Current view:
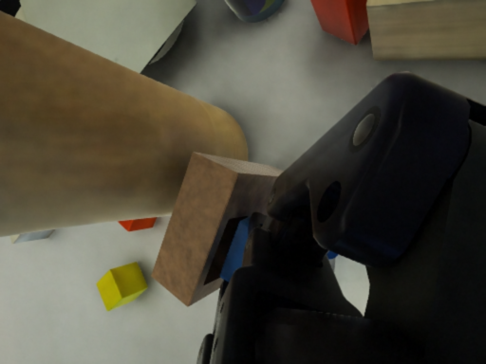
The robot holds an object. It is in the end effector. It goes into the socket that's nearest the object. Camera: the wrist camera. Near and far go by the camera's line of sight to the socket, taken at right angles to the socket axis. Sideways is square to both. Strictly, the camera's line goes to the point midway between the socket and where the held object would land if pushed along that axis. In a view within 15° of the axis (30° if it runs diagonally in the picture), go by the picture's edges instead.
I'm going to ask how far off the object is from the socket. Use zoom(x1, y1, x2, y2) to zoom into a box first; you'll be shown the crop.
zoom(150, 180, 290, 320)
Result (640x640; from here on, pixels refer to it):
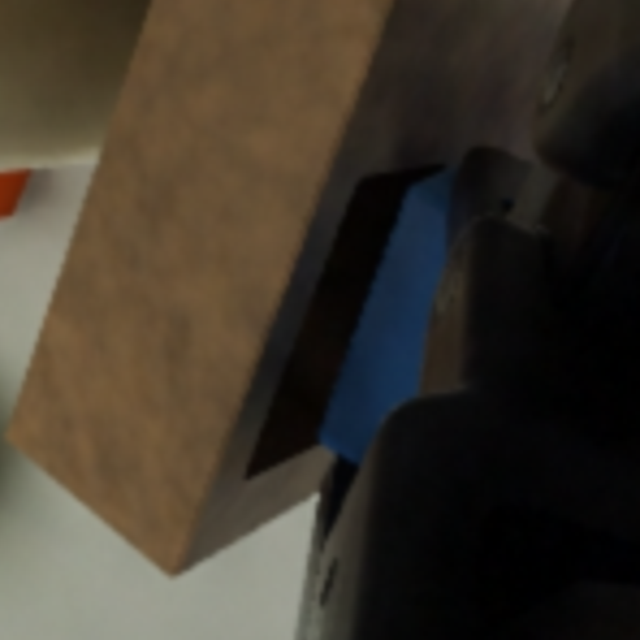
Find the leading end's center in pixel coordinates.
[392, 293]
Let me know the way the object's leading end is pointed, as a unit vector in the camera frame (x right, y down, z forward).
[-0.83, -0.41, 0.38]
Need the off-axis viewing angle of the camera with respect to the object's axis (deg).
73
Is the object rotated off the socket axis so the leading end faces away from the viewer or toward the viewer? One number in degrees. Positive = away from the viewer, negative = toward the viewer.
-4
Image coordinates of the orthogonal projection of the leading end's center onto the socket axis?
[366, 326]
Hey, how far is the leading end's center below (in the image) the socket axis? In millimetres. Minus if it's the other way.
-4.6
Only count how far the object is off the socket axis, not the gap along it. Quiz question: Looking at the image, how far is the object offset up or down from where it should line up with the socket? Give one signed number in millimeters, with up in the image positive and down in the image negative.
+4.6 mm
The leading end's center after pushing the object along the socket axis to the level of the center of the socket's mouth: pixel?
[376, 283]
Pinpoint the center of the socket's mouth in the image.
[350, 315]
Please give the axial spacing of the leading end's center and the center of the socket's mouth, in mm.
2.3
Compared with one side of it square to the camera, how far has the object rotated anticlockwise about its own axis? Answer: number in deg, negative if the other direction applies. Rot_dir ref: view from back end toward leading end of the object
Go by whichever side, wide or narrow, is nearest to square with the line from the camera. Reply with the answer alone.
29
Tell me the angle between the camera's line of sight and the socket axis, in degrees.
67
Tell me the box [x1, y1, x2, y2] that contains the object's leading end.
[308, 152, 472, 442]
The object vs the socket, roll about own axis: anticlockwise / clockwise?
anticlockwise
